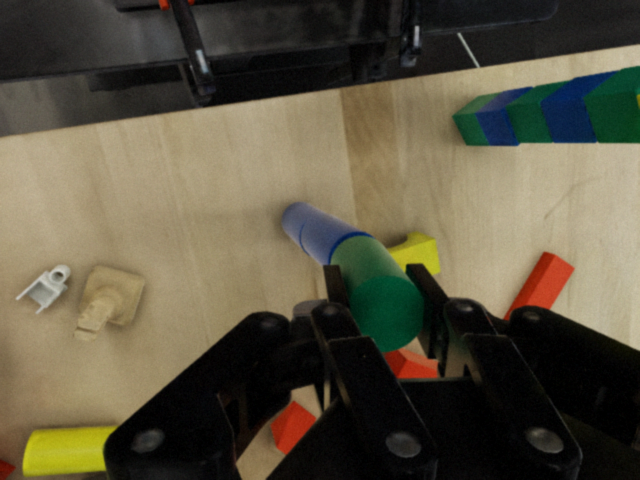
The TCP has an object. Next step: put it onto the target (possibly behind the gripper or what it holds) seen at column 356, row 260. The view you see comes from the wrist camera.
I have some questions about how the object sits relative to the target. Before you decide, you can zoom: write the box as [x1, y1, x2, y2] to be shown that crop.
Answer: [270, 160, 490, 380]
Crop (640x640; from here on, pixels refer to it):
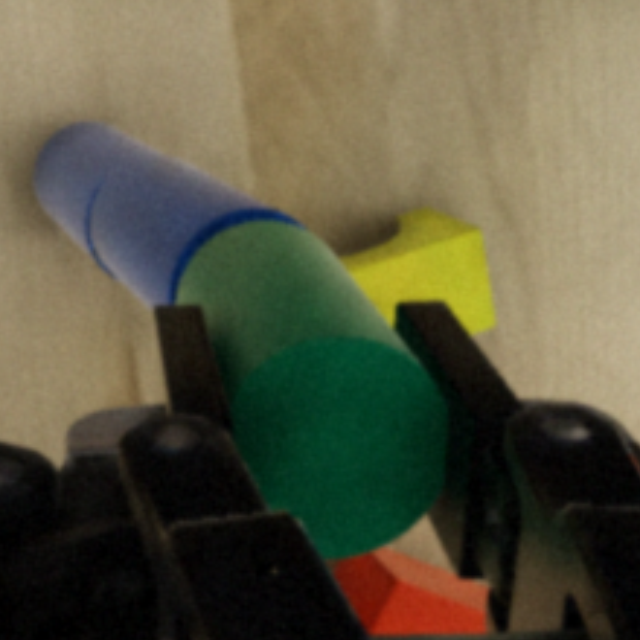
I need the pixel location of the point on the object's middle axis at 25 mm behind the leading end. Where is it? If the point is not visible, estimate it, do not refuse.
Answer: [287, 354]
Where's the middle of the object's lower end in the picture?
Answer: [261, 303]
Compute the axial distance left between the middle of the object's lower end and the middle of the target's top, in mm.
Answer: 6 mm
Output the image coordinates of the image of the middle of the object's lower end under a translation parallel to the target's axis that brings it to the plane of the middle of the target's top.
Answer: [248, 293]
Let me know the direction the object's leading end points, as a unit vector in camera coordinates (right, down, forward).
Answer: [-0.06, -0.25, 0.97]
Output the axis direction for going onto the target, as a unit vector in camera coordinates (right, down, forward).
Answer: [-0.28, -0.22, 0.93]
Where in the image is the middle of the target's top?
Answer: [250, 291]
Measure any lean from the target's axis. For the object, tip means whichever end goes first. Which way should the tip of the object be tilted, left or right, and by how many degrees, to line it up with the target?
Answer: Left, 13 degrees
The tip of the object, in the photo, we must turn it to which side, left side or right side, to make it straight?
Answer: left
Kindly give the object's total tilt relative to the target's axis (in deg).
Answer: 13°
